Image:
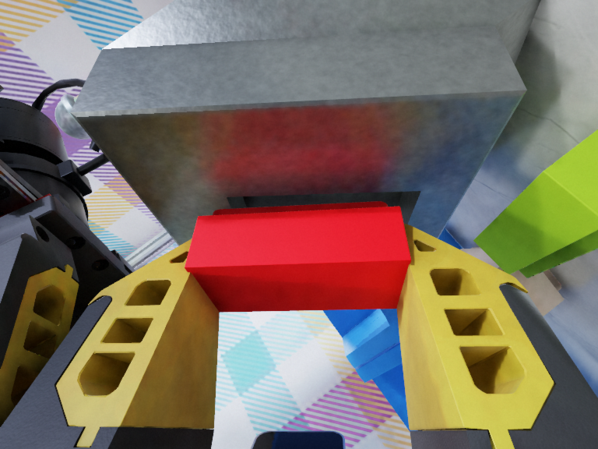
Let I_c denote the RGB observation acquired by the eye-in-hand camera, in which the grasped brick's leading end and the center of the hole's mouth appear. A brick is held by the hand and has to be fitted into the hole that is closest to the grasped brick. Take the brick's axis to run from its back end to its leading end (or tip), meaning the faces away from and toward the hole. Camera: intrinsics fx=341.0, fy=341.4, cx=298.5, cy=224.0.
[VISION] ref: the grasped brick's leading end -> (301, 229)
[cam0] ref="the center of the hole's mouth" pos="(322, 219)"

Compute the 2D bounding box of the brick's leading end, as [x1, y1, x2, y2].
[210, 199, 388, 252]

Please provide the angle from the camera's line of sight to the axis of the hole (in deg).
59°

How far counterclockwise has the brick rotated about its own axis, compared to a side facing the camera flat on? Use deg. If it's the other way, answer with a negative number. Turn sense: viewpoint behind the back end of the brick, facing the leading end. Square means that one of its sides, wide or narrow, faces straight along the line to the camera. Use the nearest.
6

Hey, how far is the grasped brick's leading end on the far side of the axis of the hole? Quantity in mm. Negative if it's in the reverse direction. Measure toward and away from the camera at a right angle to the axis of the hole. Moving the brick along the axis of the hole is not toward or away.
-2.7

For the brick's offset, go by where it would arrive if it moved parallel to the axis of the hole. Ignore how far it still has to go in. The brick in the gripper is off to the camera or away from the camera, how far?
To the camera, 2.7 mm.

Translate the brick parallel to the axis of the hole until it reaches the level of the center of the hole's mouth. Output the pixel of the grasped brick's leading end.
(301, 215)

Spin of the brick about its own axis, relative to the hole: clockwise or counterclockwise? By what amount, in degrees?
Counterclockwise, 2°

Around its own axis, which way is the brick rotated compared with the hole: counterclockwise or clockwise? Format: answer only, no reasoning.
Counterclockwise

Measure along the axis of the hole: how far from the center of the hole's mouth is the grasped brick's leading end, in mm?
5.6 mm

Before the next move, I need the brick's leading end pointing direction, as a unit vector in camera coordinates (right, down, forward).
[0.02, -0.79, 0.61]

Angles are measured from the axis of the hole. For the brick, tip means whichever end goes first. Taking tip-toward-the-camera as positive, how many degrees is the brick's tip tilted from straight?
-7 degrees

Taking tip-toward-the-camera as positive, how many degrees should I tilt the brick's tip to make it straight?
7 degrees

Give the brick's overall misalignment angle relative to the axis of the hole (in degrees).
7°
